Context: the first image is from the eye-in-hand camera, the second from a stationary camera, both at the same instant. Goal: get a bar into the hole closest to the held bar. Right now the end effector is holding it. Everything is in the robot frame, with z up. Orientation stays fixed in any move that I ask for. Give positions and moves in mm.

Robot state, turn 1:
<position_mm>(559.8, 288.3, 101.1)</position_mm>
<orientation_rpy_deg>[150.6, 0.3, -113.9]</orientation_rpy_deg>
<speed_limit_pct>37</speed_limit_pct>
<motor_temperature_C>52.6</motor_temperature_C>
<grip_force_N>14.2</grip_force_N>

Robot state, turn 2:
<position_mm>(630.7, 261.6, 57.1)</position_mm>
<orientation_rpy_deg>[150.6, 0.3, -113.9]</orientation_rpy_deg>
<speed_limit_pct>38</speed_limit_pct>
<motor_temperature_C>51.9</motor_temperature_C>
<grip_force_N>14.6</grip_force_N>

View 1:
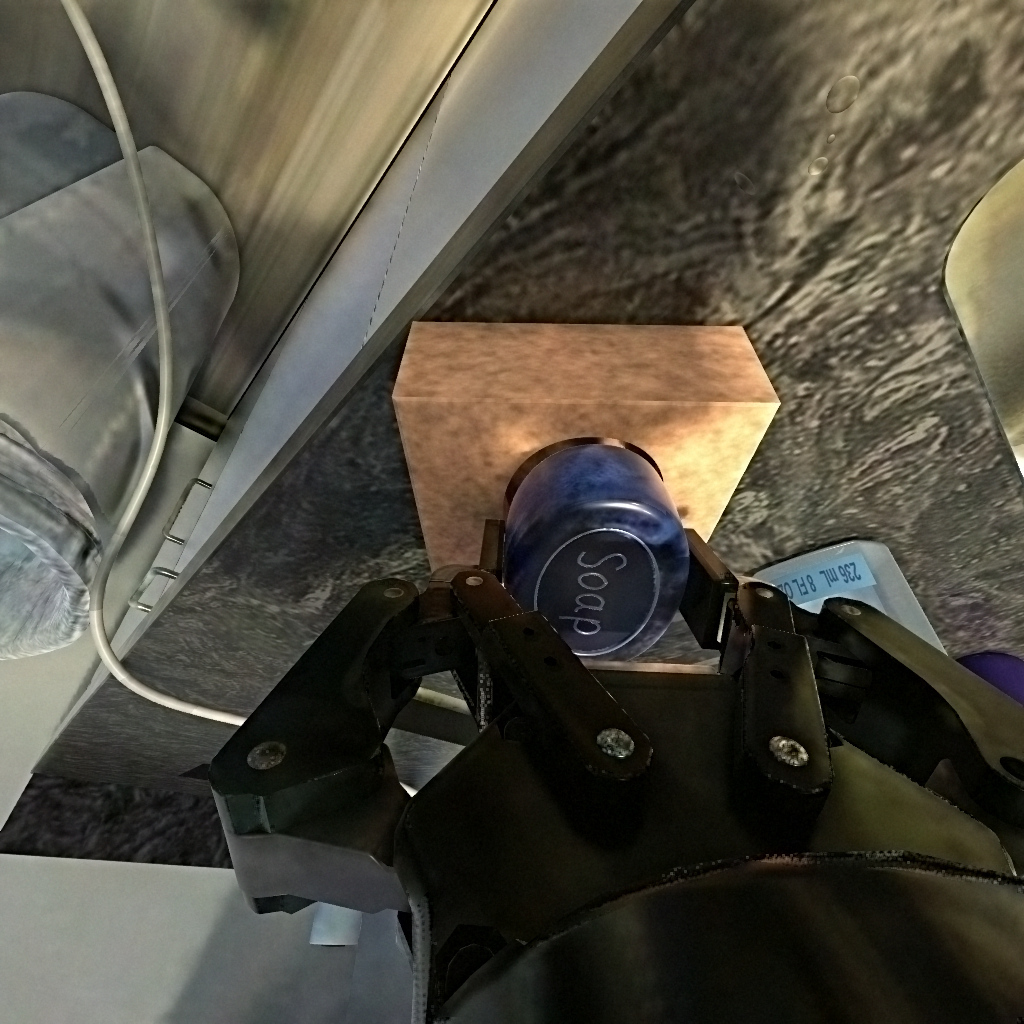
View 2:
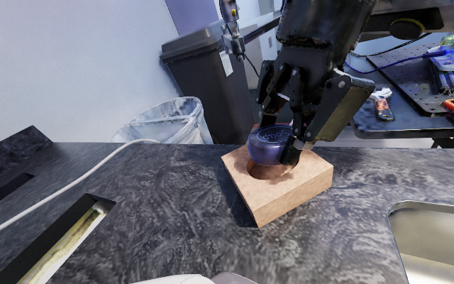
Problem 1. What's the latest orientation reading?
[150.6, 0.3, -113.9]
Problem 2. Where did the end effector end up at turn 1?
(559.8, 288.3, 101.1)
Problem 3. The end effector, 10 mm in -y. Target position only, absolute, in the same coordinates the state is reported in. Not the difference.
(630.7, 251.6, 57.1)
